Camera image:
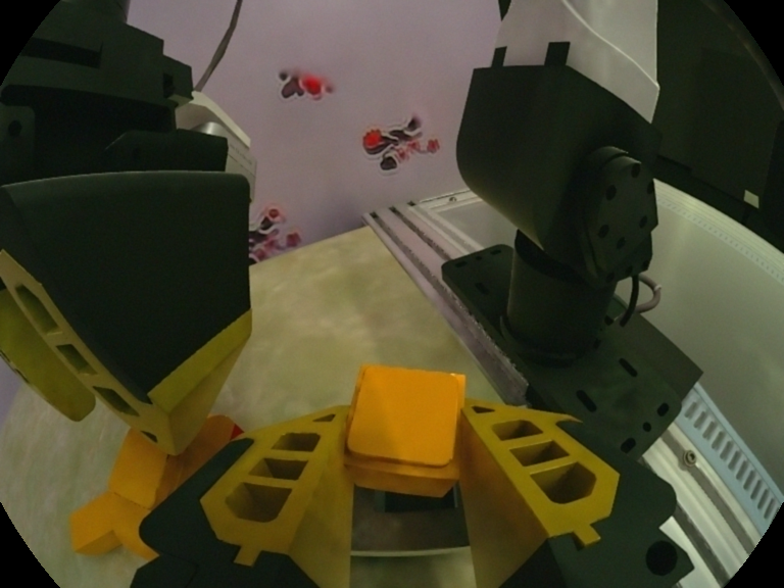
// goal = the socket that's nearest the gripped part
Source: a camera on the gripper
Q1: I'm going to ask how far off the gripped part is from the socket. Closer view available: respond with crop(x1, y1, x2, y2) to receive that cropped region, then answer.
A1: crop(270, 320, 500, 550)
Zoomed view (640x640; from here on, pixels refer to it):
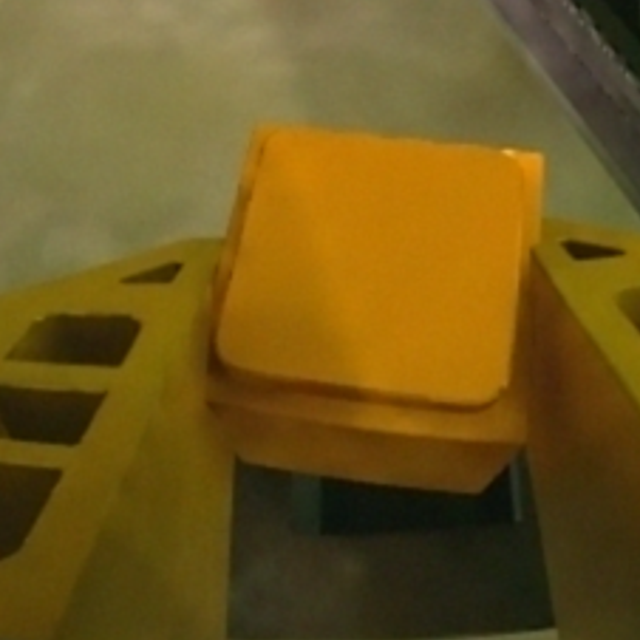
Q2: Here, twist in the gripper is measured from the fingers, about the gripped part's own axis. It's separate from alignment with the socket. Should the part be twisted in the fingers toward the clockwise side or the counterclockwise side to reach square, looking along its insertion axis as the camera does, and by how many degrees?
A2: the counterclockwise side, 11 degrees
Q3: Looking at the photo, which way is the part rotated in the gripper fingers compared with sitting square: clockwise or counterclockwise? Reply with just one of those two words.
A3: clockwise
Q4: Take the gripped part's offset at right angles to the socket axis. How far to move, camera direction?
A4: 5.3 mm toward the camera.
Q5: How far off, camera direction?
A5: 5.3 mm too far from the camera.
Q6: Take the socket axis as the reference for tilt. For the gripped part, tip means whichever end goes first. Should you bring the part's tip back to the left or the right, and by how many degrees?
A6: The right, 4°
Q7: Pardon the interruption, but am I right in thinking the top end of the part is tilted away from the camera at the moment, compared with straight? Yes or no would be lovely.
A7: No
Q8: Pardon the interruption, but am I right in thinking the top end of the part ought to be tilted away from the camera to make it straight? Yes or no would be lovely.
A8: Yes
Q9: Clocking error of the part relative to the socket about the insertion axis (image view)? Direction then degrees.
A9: CW 10 deg
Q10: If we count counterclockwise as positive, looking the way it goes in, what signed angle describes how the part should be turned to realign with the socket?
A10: 10°
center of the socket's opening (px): (401, 429)
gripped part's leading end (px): (377, 372)
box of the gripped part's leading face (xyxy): [242, 256, 501, 494]
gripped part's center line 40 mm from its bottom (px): (377, 267)
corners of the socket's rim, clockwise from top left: (295, 340), (500, 323), (522, 521), (290, 535)
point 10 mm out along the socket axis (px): (394, 408)
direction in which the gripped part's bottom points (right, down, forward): [0.04, 0.71, 0.71]
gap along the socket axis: 12.0 mm
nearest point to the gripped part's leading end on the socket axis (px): (393, 404)
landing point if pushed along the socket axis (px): (387, 400)
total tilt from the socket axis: 9°
